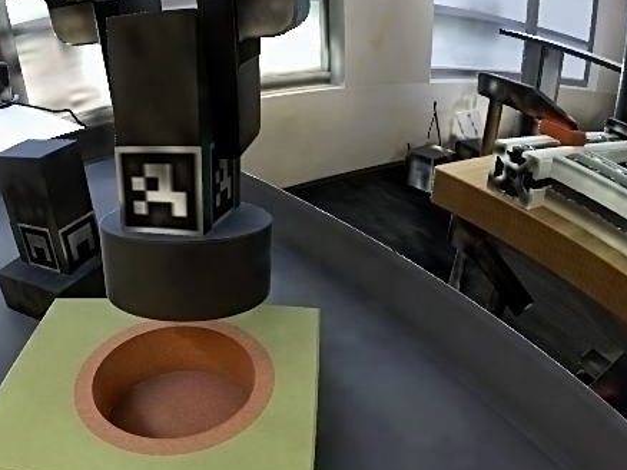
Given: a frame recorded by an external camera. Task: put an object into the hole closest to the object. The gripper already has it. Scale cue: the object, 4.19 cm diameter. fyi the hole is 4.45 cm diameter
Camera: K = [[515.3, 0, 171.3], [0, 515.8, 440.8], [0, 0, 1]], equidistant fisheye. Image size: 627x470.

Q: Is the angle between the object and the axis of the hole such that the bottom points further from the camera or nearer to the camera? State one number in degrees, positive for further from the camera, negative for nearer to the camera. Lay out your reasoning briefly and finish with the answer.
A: If it were straight, the object would be seen about 58° from end-on
It's seen about 67° from end-on
Its upper end leans 67 - 58 = 9° further from the camera, so its bottom points nearer to the camera
Answer: -9
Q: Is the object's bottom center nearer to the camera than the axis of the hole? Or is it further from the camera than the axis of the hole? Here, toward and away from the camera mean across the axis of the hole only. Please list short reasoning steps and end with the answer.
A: Bottom at (188, 286), hole at (172, 375)
Gap along the axis ≈ 21.3 mm
Pushed straight in, it lands at (195, 349)
Its miss has a component of 23.2 px further from the camera
Scale that way ≈ 2.36 px/mm
Offset = 23.2 / 2.36 = 9.8 mm
Answer: Further
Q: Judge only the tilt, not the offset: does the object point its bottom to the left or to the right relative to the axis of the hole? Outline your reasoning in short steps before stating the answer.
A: Bottom at (188, 286)
50 mm back along its center line: (181, 88)
If it were straight, that would be at (164, 93)
The difference has a component of 18.4 px to the right
At about 4.66 px/mm, that's 18.4 / 4.66 = 3.9 mm
Its upper end leans asin(3.9 / 50) = 4° that way, so its bottom points to the left
Answer: Left
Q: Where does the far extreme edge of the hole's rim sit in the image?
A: (167, 326)
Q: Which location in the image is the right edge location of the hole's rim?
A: (254, 365)
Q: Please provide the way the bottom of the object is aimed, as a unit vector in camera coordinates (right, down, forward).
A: [0.04, 0.77, 0.64]
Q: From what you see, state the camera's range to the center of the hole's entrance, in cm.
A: 13.9 cm
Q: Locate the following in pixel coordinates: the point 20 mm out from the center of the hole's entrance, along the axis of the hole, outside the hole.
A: (163, 315)
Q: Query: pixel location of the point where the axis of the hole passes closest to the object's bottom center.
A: (163, 311)
